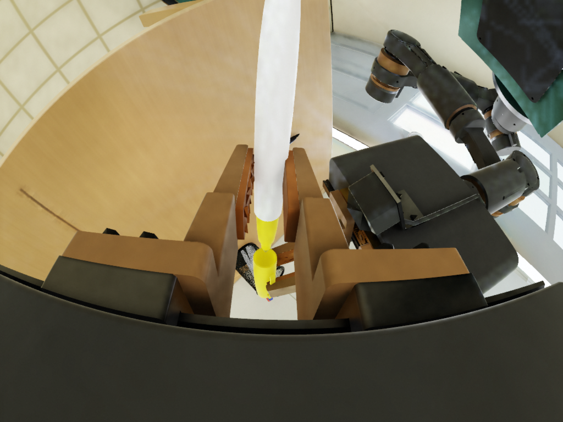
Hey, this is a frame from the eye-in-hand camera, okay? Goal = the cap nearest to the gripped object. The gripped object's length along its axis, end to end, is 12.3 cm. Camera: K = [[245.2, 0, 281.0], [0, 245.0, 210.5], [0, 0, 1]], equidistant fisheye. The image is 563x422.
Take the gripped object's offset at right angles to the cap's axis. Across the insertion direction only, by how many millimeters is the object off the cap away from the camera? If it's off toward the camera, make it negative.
+3.7 mm
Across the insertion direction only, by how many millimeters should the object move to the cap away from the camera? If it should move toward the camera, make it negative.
-3.7 mm
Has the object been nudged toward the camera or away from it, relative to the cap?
Away from it
